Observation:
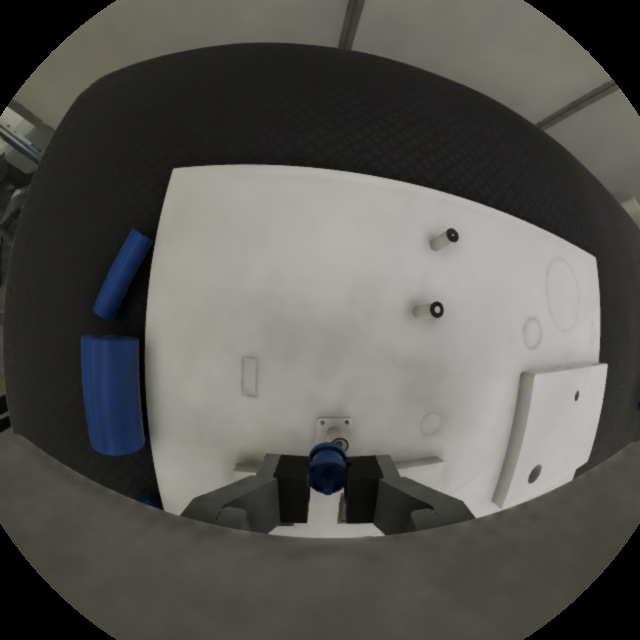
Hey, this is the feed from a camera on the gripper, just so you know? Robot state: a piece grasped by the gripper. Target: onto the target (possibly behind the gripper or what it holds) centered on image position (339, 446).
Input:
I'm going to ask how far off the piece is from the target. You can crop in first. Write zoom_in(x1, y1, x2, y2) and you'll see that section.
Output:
zoom_in(270, 400, 370, 500)
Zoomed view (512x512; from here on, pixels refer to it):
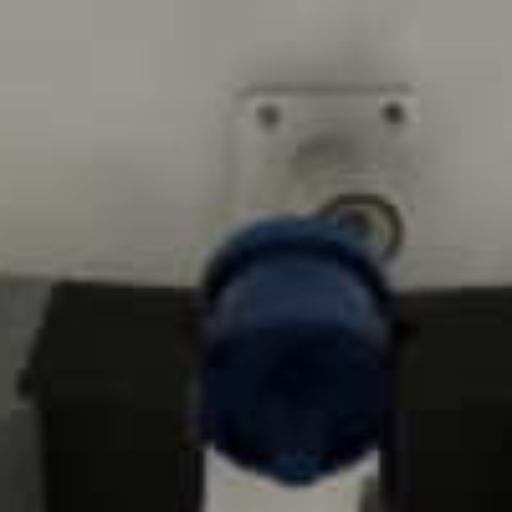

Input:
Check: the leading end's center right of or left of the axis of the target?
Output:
Left

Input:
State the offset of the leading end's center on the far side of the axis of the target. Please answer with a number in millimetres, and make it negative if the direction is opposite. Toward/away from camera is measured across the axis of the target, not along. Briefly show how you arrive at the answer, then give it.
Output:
Leading end at (295, 297), target at (356, 238)
Gap along the axis ≈ 17.2 mm
Pushed straight on, it lands at (267, 205)
Its miss has a component of 61.1 px closer to the camera
Scale that way ≈ 9.93 px/mm
Offset = 61.1 / 9.93 = 6.2 mm
=> -6.2

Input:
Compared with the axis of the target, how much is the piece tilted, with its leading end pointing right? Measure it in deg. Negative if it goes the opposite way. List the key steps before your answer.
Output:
Leading end at (295, 297)
20 mm back along its center line: (296, 447)
If it were straight, that would be at (342, 442)
The difference has a component of 44.6 px left
At about 16.38 px/mm, that's 44.6 / 16.38 = 2.7 mm
Its back end leans asin(2.7 / 20) = 8° that way, so its leading end points right
=> +8

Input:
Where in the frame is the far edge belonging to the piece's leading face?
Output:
(325, 372)

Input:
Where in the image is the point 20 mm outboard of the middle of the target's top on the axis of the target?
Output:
(405, 349)

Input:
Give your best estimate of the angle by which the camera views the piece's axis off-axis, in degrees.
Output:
29°

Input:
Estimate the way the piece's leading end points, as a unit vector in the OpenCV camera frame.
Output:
[0.03, 0.02, 1.00]

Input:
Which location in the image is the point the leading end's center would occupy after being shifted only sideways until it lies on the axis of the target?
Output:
(398, 331)

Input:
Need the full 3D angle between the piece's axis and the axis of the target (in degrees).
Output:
8°
